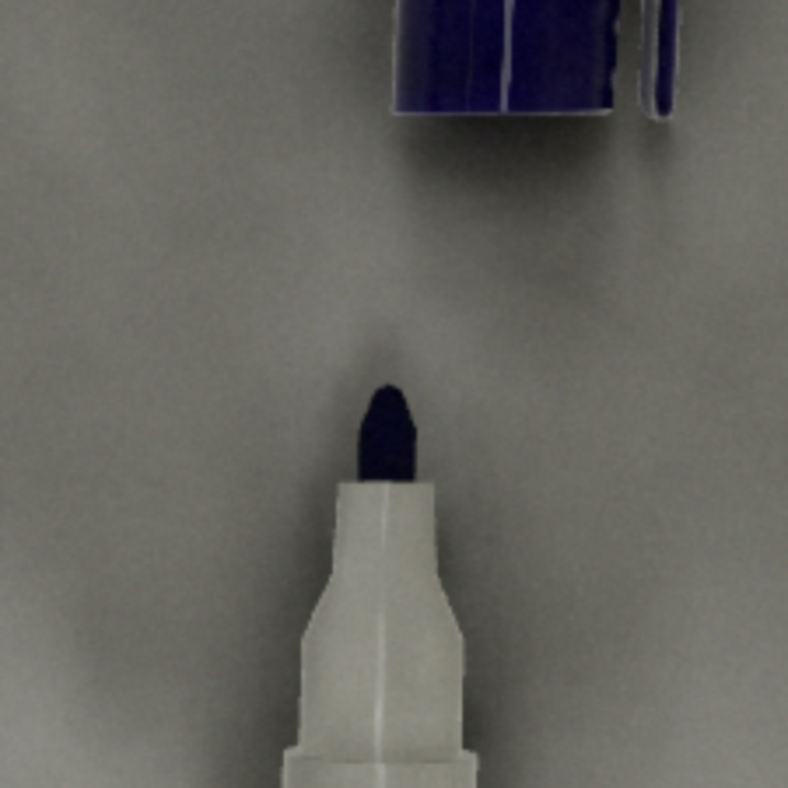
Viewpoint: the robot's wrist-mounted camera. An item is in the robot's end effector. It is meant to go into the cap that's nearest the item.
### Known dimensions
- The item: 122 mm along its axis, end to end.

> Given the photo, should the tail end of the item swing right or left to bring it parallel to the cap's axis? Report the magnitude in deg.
Left, 1 deg
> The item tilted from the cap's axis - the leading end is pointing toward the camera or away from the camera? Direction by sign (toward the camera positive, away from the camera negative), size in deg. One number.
-10
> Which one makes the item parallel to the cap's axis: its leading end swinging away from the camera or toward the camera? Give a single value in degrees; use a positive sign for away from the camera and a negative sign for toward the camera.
-10
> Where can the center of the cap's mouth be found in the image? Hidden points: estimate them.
(501, 114)
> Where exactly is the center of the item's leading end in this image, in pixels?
(388, 383)
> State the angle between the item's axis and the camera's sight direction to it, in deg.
87 deg
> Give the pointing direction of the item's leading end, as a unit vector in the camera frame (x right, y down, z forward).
[0.00, -0.99, -0.15]
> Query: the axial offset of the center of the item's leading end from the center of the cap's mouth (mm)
19.5 mm
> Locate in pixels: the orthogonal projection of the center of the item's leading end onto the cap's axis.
(487, 387)
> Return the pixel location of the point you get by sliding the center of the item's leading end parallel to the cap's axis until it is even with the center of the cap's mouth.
(398, 115)
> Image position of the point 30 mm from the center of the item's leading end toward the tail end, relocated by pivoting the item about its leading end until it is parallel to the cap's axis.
(375, 757)
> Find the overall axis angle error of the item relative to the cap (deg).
10 deg
